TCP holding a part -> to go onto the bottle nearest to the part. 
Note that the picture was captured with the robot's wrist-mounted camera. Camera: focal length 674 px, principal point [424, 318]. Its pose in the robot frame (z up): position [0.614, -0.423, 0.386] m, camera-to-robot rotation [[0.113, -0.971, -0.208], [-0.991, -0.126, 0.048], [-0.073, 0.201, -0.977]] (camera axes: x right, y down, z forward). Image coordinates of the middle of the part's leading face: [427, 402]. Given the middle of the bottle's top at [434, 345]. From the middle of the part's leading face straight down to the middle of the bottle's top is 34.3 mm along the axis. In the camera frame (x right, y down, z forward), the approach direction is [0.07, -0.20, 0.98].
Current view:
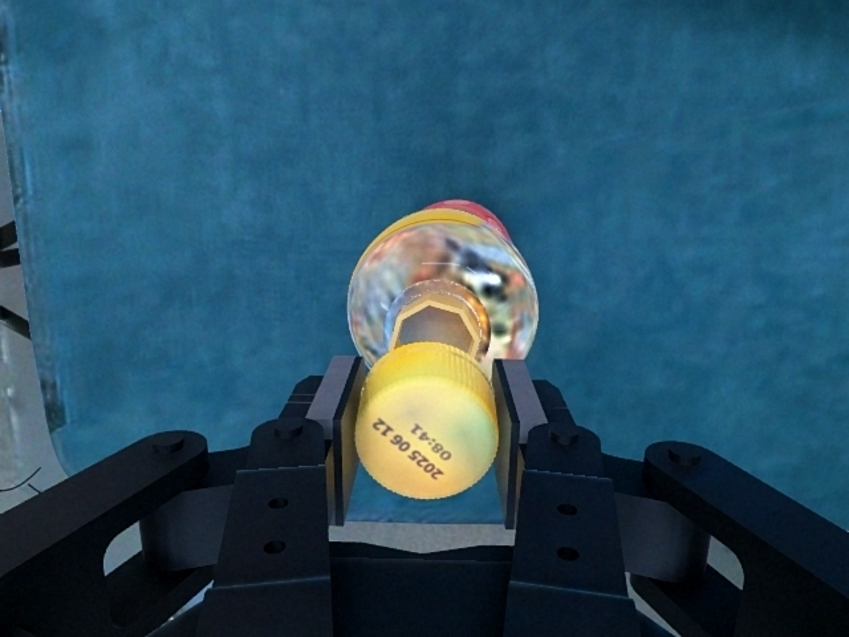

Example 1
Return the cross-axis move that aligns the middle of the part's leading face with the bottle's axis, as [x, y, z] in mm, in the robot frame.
[4.8, 1.1, 0.0]

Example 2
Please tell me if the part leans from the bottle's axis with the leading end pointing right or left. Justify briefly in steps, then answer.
Leading end at [427, 402]
10 mm back along its center line: [426, 425]
If it were straight, that would be at [424, 417]
The difference has a component of 2.4 px right
At about 4.65 px/mm, that's 2.4 / 4.65 = 0.5 mm
Its tail end leans asin(0.5 / 10) = 3° that way, so its leading end points left
Final answer: Left

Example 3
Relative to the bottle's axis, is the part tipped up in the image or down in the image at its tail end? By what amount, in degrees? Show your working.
Leading end at [427, 402]
10 mm back along its center line: [426, 425]
If it were straight, that would be at [424, 417]
The difference has a component of 9.0 px down in the image
At about 4.42 px/mm, that's 9.0 / 4.42 = 2.0 mm
Its tail end leans asin(2.0 / 10) = 12° that way, so its leading end points up in the image
Final answer: 12 degrees down

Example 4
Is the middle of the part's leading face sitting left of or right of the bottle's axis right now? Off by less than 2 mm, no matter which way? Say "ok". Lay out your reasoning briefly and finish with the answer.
Leading end at [427, 402], bottle at [434, 345]
Gap along the axis ≈ 34.3 mm
Pushed straight on, it lands at [436, 362]
Its miss has a component of 2.1 px right
Scale that way ≈ 3.6 px/mm
Offset = 2.1 / 3.6 = 0.6 mm
Final answer: ok

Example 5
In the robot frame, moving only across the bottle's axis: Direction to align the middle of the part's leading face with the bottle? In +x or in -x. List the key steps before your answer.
Move right ≈ -0.6 mm, along [0.11, -0.99, 0.00]
Move down in the image ≈ -4.9 mm, along [-0.99, -0.11, 0.00]
x: -0.6 × 0.11 + -4.9 × -0.99 = 4.8 mm
Final answer: +x

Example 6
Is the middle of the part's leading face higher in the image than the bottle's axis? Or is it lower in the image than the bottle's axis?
Lower

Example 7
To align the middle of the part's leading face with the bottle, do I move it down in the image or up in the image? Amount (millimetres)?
4.9 mm up

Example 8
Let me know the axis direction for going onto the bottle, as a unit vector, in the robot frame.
[0.00, 0.00, -1.00]
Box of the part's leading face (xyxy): [360, 341, 494, 458]
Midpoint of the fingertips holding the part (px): [427, 407]
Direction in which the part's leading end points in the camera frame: [0.02, -0.40, 0.92]
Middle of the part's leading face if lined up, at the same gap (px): [425, 381]
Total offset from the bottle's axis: 5.0 mm
